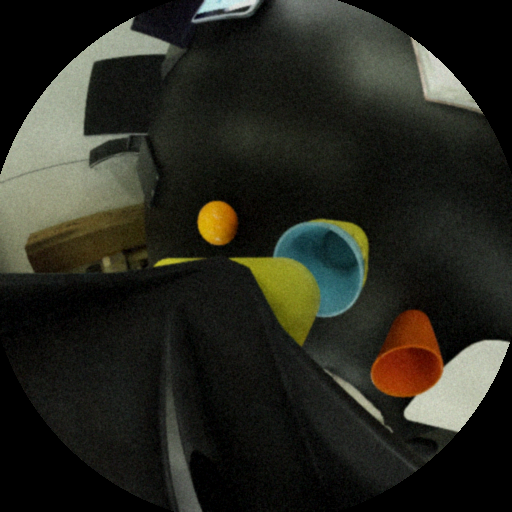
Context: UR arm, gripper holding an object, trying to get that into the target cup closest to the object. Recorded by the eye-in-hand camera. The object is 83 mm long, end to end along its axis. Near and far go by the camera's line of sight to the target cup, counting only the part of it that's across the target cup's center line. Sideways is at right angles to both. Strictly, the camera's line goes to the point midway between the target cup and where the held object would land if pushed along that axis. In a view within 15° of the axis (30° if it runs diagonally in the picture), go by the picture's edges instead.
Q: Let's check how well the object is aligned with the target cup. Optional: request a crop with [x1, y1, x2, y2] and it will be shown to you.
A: [220, 200, 380, 360]
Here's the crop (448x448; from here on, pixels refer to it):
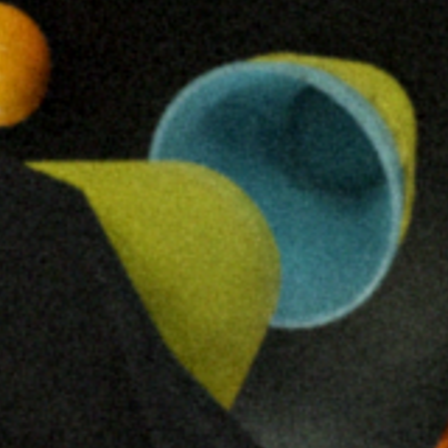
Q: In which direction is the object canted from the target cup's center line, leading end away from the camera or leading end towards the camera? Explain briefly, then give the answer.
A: If it were straight, the object would be seen about 44° from end-on
It's seen about 34° from end-on
Its rear end leans 44 - 34 = 10° towards the camera, so its leading end points away from the camera
So: away
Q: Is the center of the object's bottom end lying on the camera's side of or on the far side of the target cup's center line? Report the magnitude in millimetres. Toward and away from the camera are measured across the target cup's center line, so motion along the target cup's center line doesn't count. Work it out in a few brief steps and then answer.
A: Leading end at (182, 264), target cup at (261, 205)
Gap along the axis ≈ 22.8 mm
Pushed straight in, it lands at (225, 231)
Its miss has a component of 44.7 px away from the camera
Scale that way ≈ 2.88 px/mm
Offset = 44.7 / 2.88 = 15.5 mm
So: 15.5 mm to the far side
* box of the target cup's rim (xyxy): [155, 71, 391, 322]
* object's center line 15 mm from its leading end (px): (151, 284)
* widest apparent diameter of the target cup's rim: 263 px
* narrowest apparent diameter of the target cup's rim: 222 px
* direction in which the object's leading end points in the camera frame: [0.60, -0.14, 0.79]
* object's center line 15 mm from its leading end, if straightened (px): (147, 290)
